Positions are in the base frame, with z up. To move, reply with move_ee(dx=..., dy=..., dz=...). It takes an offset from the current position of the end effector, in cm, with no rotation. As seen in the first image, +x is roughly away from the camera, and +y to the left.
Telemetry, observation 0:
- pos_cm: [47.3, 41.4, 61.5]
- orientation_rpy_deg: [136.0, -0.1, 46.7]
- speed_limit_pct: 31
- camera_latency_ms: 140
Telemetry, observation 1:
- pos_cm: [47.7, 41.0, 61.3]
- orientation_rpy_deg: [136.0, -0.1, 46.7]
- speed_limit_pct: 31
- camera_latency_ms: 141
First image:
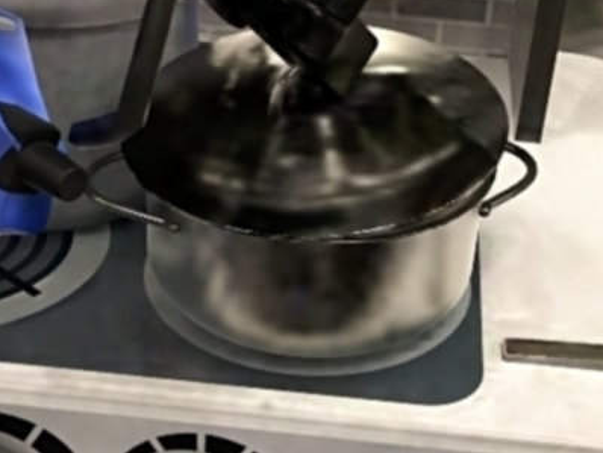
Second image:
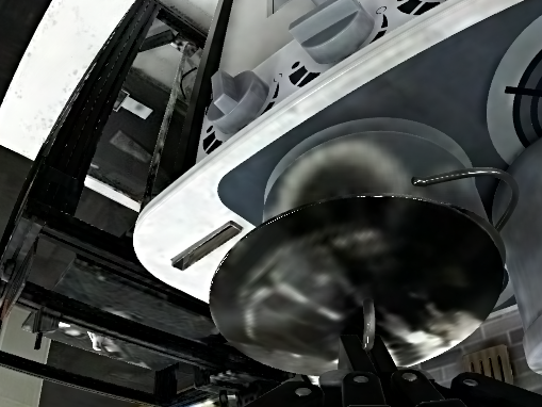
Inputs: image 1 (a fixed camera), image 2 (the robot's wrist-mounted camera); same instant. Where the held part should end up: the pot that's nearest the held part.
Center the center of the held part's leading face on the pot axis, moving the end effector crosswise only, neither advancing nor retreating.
move_ee(dx=2.6, dy=-0.2, dz=0.0)
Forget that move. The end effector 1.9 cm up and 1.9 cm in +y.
move_ee(dx=0.0, dy=1.9, dz=1.9)
